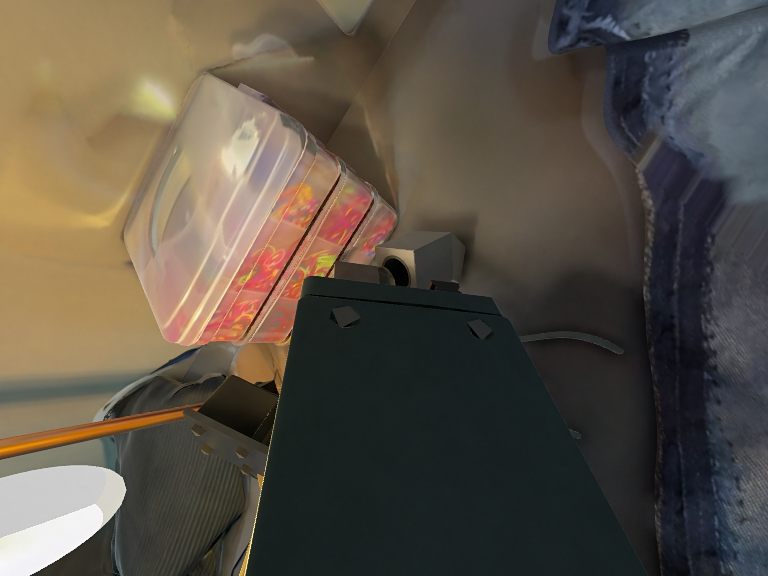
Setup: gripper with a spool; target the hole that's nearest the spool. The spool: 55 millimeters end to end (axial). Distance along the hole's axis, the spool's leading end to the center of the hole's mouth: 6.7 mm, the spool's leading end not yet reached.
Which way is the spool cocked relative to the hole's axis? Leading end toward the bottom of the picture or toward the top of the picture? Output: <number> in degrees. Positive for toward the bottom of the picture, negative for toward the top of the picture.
-1
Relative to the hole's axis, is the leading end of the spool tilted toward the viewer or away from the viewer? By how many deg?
Toward, 1°
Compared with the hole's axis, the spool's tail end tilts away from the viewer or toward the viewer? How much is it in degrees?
Away, 1°
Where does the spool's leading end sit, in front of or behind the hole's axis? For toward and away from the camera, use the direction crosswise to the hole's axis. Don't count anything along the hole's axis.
Behind
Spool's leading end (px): x=383, y=281
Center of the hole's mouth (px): x=395, y=275
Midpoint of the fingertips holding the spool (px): x=352, y=286
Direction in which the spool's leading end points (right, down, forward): [0.66, -0.38, 0.64]
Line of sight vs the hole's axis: 45°
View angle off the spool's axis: 49°
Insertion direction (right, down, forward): [0.65, -0.37, 0.66]
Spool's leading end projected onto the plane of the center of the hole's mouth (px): x=390, y=277
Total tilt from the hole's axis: 1°
